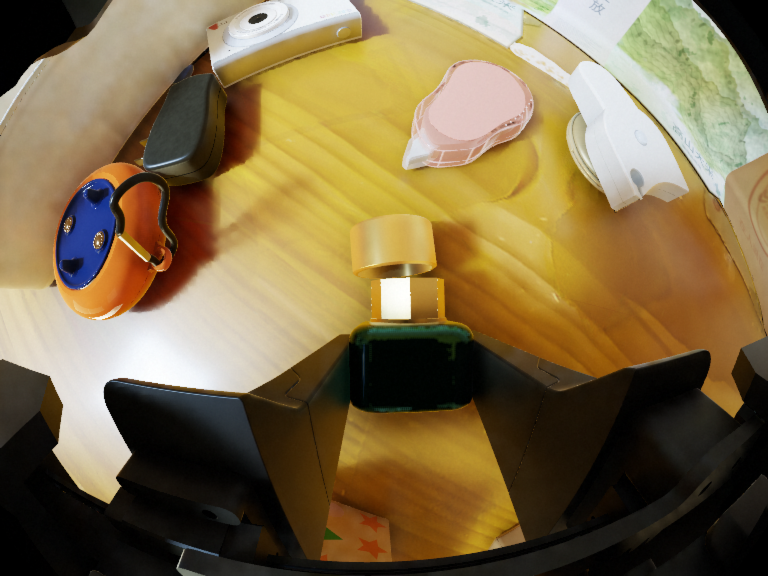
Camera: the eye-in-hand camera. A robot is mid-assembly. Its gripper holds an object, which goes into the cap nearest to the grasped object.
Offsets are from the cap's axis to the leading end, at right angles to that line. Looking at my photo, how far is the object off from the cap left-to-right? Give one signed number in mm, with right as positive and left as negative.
+4 mm

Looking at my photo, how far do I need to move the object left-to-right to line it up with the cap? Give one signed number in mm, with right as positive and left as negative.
-4 mm

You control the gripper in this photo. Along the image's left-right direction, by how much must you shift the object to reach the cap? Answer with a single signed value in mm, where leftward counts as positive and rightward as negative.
+4 mm

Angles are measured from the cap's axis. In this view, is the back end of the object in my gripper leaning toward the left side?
Yes

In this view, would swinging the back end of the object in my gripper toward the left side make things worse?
Yes

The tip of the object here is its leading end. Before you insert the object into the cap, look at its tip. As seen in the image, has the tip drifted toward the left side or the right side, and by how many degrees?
The right side, 5 degrees

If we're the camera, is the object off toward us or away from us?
toward us

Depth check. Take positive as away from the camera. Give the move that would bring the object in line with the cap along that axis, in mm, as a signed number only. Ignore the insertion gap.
+3

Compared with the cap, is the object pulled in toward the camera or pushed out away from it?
Pulled in

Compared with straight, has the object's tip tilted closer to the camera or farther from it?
Closer to the camera.

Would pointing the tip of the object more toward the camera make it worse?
Yes

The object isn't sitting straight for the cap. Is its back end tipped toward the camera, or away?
Away
